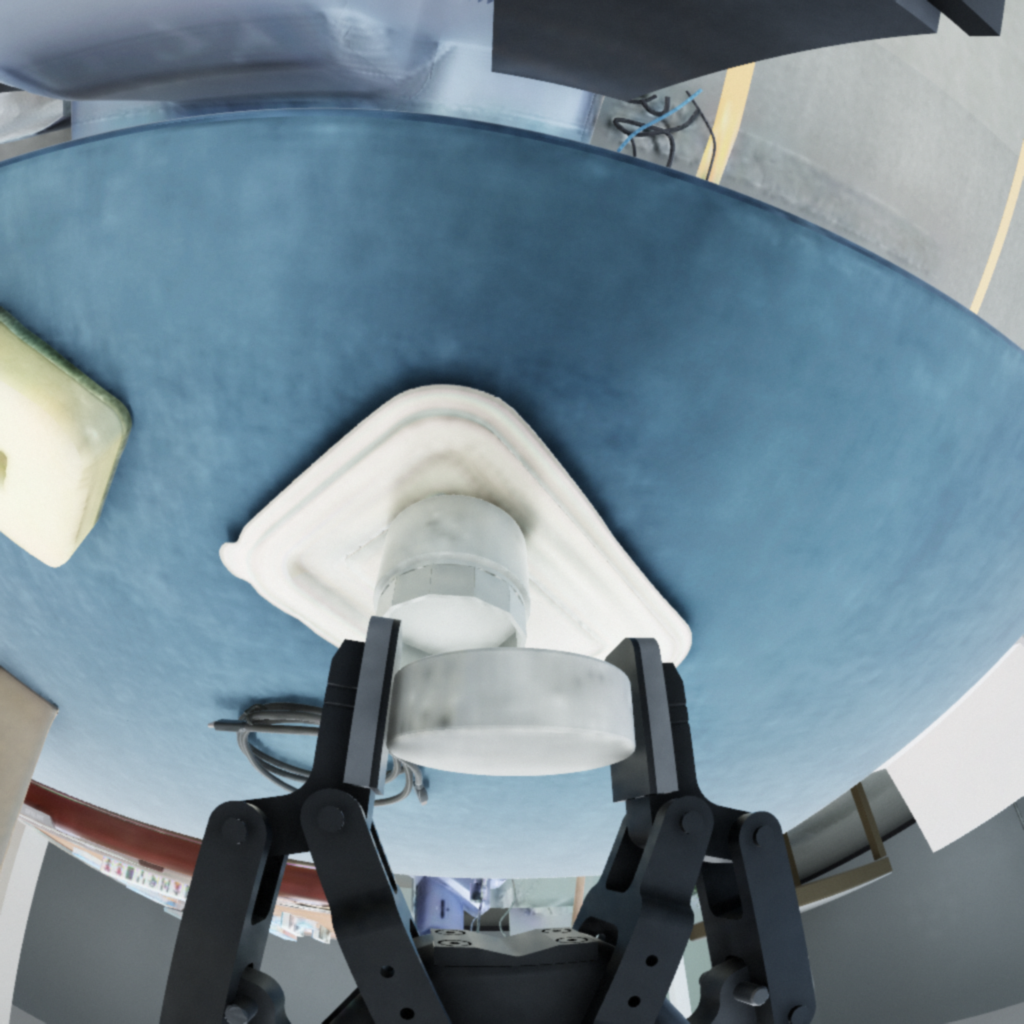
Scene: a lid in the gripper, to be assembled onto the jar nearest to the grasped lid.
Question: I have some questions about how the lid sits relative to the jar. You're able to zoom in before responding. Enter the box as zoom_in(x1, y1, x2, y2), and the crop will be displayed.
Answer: zoom_in(280, 310, 800, 830)
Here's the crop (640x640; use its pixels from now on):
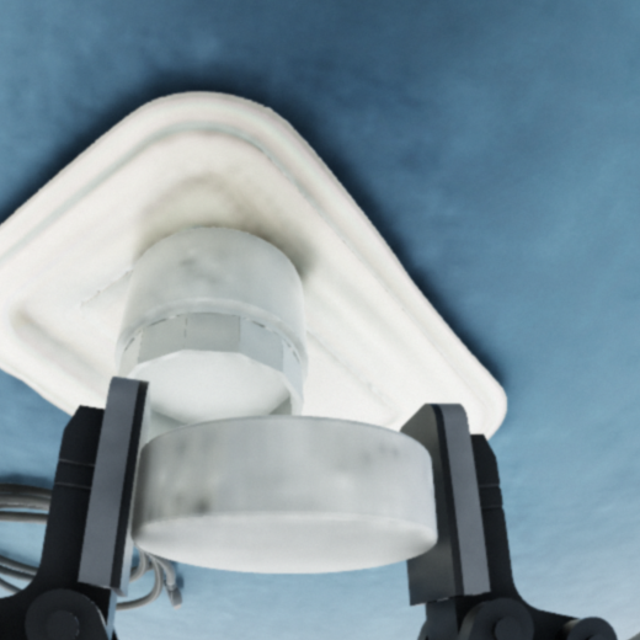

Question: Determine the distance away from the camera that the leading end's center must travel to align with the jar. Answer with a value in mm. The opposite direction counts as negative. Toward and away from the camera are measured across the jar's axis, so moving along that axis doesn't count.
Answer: 27.0

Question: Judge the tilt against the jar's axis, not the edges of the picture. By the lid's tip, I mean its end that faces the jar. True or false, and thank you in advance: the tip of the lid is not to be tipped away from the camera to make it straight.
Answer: False

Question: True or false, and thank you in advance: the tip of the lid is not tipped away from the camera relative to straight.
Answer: True

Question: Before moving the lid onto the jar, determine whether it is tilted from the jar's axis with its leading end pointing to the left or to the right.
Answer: Right

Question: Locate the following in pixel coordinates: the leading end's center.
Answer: (284, 468)

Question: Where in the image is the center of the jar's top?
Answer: (208, 413)

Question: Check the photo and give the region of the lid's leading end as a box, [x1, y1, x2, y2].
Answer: [139, 413, 430, 504]

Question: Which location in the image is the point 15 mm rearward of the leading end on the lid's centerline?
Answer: (284, 546)

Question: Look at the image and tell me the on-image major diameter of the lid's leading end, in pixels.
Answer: 291 px

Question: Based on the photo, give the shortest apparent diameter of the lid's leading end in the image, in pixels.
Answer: 92 px

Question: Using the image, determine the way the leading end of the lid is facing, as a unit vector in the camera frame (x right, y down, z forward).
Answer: [0.01, -0.79, 0.61]

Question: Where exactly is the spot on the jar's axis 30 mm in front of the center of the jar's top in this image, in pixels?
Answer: (204, 519)

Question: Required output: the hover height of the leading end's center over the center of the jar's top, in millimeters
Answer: 33.0 mm

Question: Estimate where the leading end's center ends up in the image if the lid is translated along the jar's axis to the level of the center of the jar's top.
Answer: (278, 340)
